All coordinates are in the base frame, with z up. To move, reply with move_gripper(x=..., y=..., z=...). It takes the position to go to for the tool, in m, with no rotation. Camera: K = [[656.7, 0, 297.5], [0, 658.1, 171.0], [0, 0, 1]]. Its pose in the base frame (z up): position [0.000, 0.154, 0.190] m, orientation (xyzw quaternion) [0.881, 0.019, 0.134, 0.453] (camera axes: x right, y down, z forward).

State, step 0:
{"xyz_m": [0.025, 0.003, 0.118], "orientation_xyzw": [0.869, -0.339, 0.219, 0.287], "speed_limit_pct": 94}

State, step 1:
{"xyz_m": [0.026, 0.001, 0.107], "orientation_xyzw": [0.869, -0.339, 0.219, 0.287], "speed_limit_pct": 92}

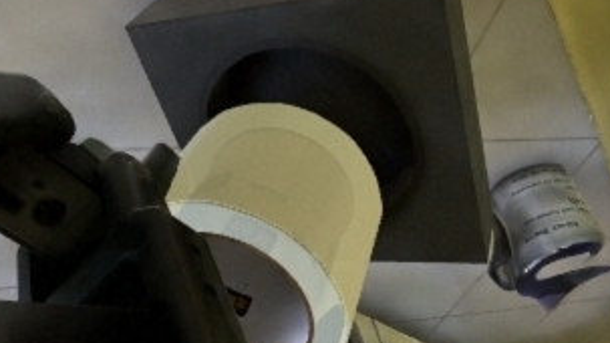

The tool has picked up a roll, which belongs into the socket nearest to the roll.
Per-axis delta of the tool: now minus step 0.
[0.001, -0.002, -0.011]
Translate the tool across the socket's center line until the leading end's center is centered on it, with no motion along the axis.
move_gripper(x=0.029, y=0.015, z=0.106)
